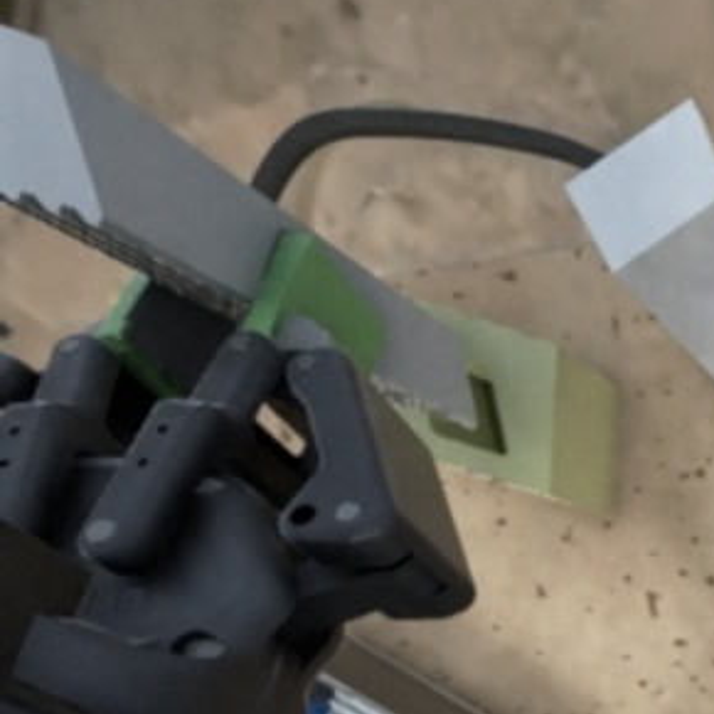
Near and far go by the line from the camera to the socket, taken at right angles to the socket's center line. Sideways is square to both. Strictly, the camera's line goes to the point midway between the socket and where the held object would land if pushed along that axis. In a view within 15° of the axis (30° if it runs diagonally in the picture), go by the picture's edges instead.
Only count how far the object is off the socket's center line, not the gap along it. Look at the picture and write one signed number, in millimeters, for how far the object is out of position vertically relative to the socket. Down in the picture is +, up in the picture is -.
-4.4 mm
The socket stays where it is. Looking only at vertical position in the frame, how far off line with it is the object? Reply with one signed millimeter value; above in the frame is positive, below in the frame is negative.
+4.4 mm
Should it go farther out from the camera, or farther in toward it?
Farther out from the camera, 2.2 mm.
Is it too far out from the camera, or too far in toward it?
Too far in toward the camera, 2.2 mm.
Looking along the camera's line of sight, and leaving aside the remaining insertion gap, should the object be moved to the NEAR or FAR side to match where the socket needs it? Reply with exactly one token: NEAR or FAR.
FAR
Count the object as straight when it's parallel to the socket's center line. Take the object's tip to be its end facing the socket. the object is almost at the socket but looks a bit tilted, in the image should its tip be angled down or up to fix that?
its tip should be angled up.
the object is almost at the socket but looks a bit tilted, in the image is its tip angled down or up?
its tip is angled down.
